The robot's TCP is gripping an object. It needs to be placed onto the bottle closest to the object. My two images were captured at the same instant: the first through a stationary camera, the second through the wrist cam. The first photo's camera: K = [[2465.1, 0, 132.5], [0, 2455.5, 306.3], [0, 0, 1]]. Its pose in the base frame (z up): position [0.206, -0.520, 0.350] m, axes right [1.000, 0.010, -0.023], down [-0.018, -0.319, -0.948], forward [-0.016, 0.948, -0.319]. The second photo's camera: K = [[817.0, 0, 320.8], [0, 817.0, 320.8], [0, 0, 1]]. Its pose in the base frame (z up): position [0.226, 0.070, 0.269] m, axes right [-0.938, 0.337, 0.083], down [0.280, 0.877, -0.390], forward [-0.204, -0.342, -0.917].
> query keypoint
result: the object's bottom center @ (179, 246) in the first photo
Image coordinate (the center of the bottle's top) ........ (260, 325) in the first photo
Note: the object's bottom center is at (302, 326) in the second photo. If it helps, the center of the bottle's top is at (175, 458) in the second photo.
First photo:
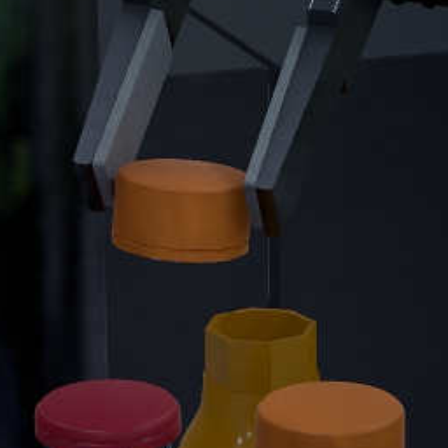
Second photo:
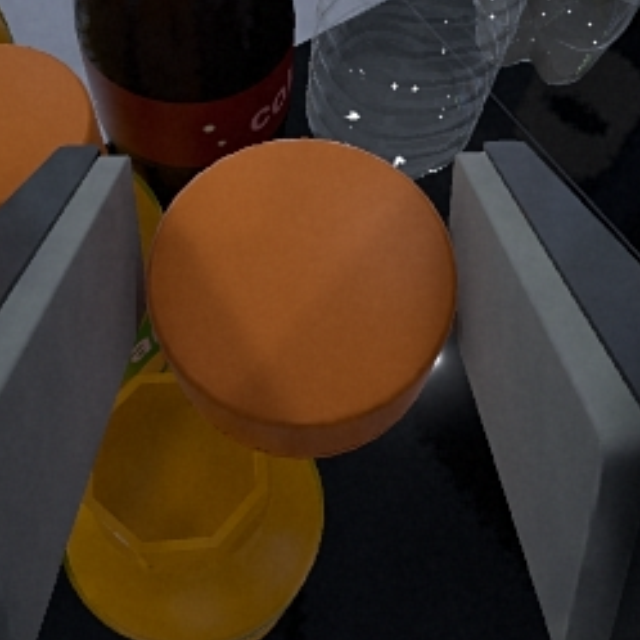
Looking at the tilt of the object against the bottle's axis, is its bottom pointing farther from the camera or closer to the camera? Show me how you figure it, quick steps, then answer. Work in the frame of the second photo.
Bottom at (302, 326)
10 mm back along its center line: (302, 297)
If it were straight, that would be at (308, 291)
The difference has a component of 6.2 px closer to the camera
At about 8.28 px/mm, that's 6.2 / 8.28 = 0.7 mm
Its back end leans asin(0.7 / 10) = 4° that way, so its bottom points farther from the camera
Final answer: Farther
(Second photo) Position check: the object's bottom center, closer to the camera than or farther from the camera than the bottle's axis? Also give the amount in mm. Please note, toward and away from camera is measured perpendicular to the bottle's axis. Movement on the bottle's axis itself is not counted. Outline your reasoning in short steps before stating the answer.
The second photo: bottom at (302, 326), bottle at (175, 458)
The first photo: bottom at (179, 246), bottle at (260, 325)
Let g be the gap along the axis, d the offset away from the second photo's camera, and s the offset to the right in the second photo
s ≈ 17.2 mm
In the second photo it looks 9.7 mm out along the axis: 0.25 g + 0.93 d - 0.29 s = 9.7
In the first photo it looks 18.8 mm out along the axis: 0.95 g - 0.32 d + 0.07 s = 18.8
Solving: g = 21.9 mm, d = 9.9 mm
Final answer: 9.9 mm farther
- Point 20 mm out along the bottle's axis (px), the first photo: (260, 246)
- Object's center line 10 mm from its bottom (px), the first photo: (182, 205)
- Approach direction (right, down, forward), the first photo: [0.02, 0.95, 0.32]
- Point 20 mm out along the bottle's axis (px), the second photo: (161, 417)
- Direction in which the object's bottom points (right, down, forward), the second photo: [-0.02, 0.32, 0.95]
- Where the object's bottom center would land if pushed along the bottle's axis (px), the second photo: (293, 383)
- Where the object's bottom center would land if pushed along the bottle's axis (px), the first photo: (181, 333)
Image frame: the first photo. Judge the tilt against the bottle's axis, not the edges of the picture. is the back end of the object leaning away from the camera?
yes
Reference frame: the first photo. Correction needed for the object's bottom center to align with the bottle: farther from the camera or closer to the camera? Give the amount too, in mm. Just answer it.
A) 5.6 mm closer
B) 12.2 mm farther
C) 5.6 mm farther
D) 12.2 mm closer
C
